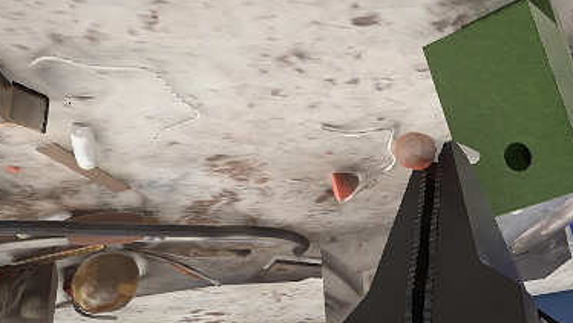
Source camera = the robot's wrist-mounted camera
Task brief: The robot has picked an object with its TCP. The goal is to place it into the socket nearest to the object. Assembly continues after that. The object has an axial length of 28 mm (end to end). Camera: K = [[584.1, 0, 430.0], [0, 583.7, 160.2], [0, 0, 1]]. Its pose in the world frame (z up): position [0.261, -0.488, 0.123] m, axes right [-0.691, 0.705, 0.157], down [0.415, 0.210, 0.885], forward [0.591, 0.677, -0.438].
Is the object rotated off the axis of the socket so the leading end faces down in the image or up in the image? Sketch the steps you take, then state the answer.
Leading end at x=473, y=158
20 mm back along its center line: x=427, y=149
If it were straight, that would be at x=433, y=161
The difference has a component of 12.1 px up in the image
At about 6.04 px/mm, that's 12.1 / 6.04 = 2.0 mm
Its tail end leans asin(2.0 / 20) = 6° that way, so its leading end points down in the image
Final answer: Down
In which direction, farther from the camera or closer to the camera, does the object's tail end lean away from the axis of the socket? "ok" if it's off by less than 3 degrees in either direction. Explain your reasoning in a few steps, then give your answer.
Leading end at x=473, y=158
20 mm back along its center line: x=427, y=149
If it were straight, that would be at x=433, y=161
The difference has a component of 4.6 px farther from the camera
At about 5.53 px/mm, that's 4.6 / 5.53 = 0.8 mm
Its tail end leans asin(0.8 / 20) = 2° that way, so its leading end points closer to the camera
Final answer: ok
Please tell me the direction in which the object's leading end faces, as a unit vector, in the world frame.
[0.24, 0.93, -0.26]
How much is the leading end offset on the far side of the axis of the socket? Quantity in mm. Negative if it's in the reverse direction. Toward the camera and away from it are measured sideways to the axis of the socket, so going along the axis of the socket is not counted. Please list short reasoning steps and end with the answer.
Leading end at x=473, y=158, socket at x=517, y=156
Gap along the axis ≈ 20.3 mm
Pushed straight in, it lands at x=503, y=155
Its miss has a component of 13.6 px farther from the camera
Scale that way ≈ 4.27 px/mm
Offset = 13.6 / 4.27 = 3.2 mm
Final answer: +3.2
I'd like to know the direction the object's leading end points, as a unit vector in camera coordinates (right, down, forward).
[0.45, 0.06, 0.89]
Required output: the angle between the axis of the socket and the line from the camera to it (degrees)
15
